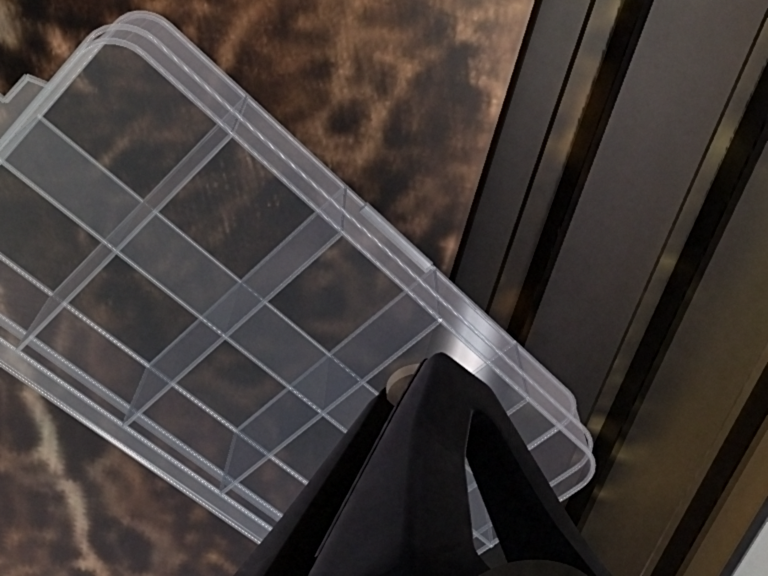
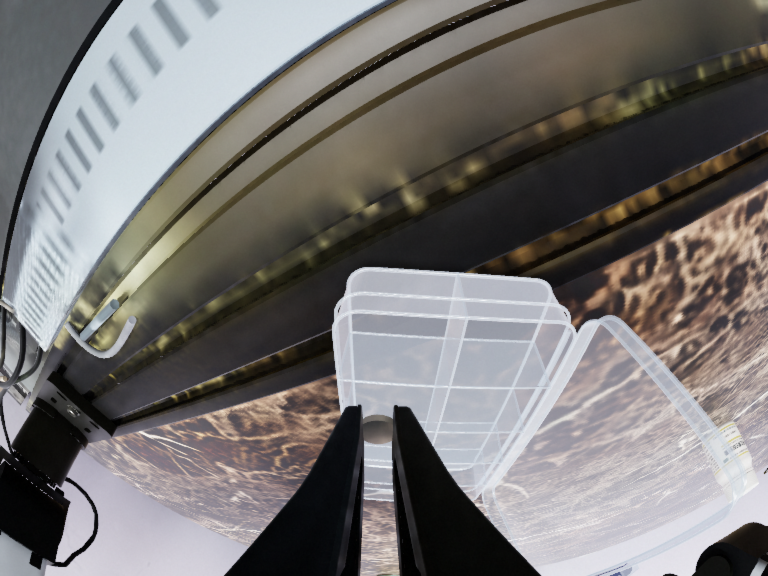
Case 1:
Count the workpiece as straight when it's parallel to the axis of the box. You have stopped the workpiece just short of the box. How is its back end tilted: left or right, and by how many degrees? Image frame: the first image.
Right, 3°
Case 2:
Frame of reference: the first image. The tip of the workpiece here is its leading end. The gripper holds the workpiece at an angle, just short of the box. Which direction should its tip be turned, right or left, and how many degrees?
Right, 3 degrees
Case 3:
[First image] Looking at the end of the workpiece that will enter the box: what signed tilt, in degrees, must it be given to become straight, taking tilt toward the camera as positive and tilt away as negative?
-8°
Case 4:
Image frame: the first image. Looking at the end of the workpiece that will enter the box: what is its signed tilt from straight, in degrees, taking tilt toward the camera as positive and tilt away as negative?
8°
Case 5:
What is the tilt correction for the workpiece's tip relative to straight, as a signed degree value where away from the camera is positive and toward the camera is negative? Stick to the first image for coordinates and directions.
+8°
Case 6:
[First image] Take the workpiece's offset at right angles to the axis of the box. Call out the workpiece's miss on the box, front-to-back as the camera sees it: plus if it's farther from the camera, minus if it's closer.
+10.2 mm
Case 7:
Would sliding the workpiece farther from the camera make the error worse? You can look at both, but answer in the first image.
Yes
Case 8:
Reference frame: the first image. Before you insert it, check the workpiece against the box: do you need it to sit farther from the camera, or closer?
Closer
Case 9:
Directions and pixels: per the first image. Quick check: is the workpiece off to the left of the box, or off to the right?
It's off to the right.
